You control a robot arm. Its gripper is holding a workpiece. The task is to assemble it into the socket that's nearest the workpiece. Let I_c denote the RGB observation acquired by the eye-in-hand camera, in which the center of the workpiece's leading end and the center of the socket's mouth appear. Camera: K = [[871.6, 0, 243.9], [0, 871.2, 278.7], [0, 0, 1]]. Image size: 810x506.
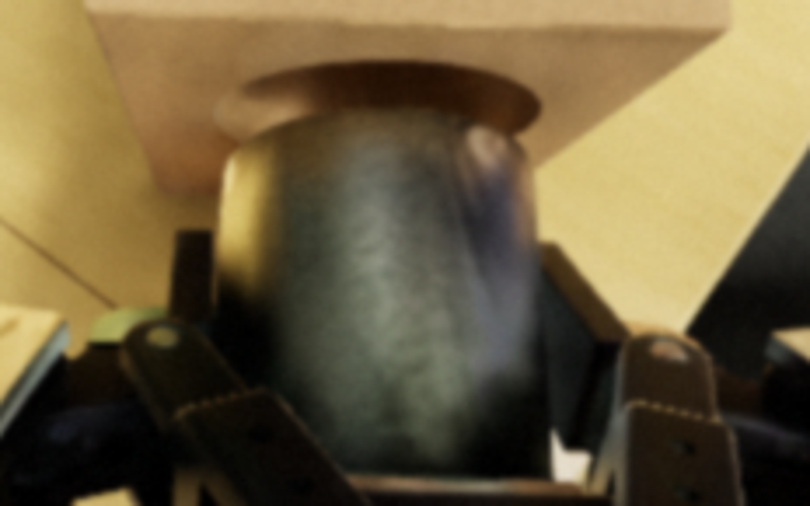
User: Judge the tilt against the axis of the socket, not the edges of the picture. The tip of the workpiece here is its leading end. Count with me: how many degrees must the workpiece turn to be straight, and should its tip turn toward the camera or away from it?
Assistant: 7 degrees, toward the camera.
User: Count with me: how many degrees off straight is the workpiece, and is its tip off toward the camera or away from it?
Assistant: 7 degrees, away from the camera.
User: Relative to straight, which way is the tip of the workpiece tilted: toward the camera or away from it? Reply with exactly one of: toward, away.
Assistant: away
